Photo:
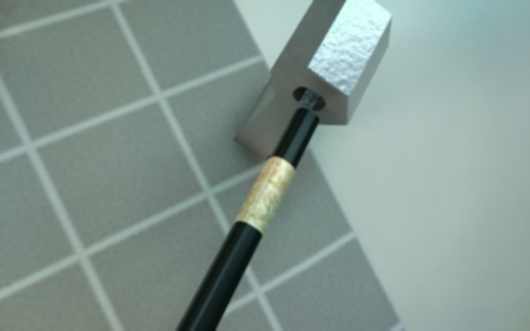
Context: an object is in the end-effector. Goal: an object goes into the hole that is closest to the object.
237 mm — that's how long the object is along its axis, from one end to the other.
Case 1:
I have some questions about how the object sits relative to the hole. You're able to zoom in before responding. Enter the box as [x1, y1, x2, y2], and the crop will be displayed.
[240, 60, 370, 190]
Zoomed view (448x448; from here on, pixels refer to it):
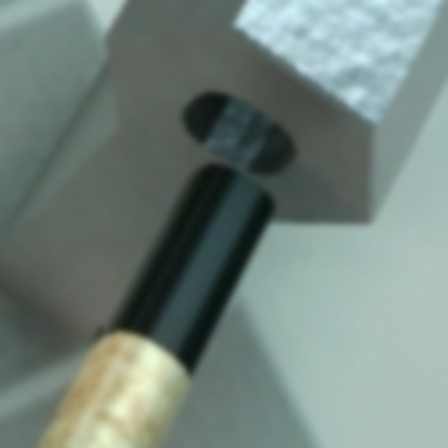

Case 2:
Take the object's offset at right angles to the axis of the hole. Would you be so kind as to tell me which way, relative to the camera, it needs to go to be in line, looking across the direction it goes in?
Away from the camera

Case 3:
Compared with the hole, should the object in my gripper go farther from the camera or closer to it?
It should go farther from the camera.

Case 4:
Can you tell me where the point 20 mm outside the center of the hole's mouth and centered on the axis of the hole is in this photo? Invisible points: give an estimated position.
(129, 328)

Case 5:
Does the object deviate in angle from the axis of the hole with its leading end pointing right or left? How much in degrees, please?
Left, 1 deg

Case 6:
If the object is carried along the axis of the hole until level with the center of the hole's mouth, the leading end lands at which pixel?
(263, 137)

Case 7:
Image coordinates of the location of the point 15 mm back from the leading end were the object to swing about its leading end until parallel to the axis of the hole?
(148, 342)

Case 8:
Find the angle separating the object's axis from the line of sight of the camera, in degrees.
51 deg

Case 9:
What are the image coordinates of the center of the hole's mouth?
(238, 134)

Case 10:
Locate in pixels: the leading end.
(232, 193)

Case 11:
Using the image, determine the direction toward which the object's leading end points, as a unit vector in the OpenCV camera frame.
[0.40, -0.74, 0.53]

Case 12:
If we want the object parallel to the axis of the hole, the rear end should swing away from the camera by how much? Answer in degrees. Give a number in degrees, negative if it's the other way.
10

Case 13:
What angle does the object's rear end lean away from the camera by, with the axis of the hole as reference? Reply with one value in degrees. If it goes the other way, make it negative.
-10

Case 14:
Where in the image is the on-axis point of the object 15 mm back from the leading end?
(160, 329)
